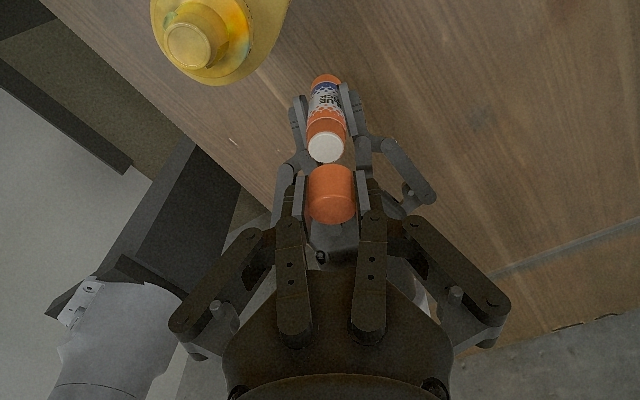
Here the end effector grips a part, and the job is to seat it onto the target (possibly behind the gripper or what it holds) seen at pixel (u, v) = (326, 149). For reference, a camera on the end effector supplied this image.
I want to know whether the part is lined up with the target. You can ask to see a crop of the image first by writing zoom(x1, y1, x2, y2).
zoom(270, 90, 420, 240)
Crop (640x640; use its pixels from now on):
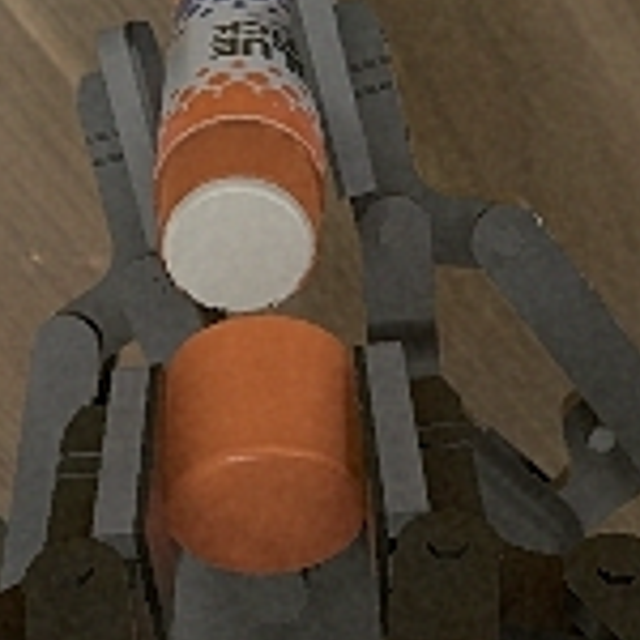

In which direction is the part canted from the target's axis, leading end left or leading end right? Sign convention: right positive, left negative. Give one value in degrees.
-1

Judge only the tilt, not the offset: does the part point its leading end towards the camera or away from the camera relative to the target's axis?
Towards

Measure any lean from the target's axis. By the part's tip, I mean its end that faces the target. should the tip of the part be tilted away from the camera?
yes

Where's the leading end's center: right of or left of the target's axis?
Right

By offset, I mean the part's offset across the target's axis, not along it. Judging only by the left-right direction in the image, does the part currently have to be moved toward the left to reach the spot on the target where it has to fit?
Yes

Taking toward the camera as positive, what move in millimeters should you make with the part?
8.3 mm

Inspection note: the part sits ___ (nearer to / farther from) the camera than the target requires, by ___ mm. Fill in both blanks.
Farther from, 8.3 mm
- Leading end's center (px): (261, 382)
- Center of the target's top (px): (239, 253)
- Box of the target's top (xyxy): [164, 186, 314, 315]
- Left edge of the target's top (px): (164, 254)
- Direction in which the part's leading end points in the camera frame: [0.00, -0.78, 0.63]
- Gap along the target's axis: 21.4 mm
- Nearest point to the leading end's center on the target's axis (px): (240, 334)
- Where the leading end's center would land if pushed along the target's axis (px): (259, 299)
